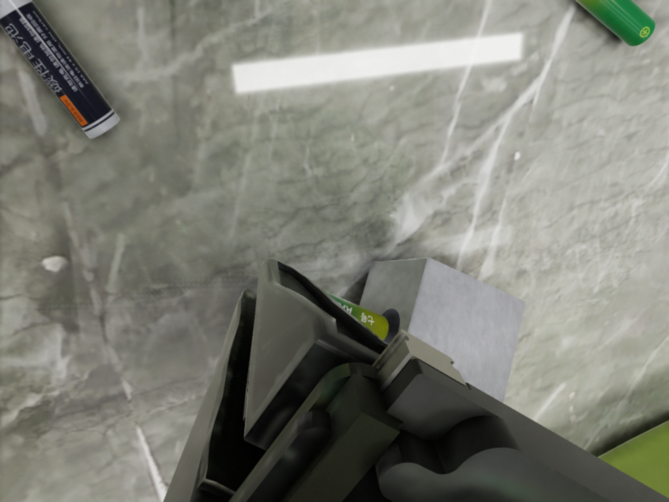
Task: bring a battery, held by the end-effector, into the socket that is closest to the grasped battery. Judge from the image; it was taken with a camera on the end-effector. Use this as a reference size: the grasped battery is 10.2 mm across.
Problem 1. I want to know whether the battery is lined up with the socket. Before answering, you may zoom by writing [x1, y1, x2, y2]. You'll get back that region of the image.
[340, 290, 440, 390]
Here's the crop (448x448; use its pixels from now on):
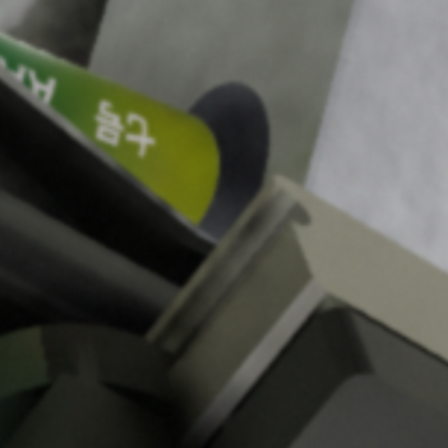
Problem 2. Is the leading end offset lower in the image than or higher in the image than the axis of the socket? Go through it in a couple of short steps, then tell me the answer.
Leading end at (174, 182), socket at (211, 169)
Gap along the axis ≈ 2.7 mm
Pushed straight in, it lands at (203, 192)
Its miss has a component of 24.8 px down in the image
Scale that way ≈ 13.53 px/mm
Offset = 24.8 / 13.53 = 1.8 mm
Final answer: lower
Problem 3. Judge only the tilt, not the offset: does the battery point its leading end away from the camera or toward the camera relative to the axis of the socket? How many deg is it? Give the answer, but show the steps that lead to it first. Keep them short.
If it were straight, the battery would be seen about 58° from end-on
It's seen about 50° from end-on
Its back end leans 58 - 50 = 8° toward the camera, so its leading end points away from the camera
Final answer: away, 8°
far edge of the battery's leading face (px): (133, 166)
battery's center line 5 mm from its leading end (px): (125, 162)
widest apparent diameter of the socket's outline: 184 px
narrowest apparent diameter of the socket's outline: 100 px
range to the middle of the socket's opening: 18.0 cm
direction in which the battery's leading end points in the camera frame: [0.76, 0.37, 0.54]
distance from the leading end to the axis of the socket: 1.8 mm
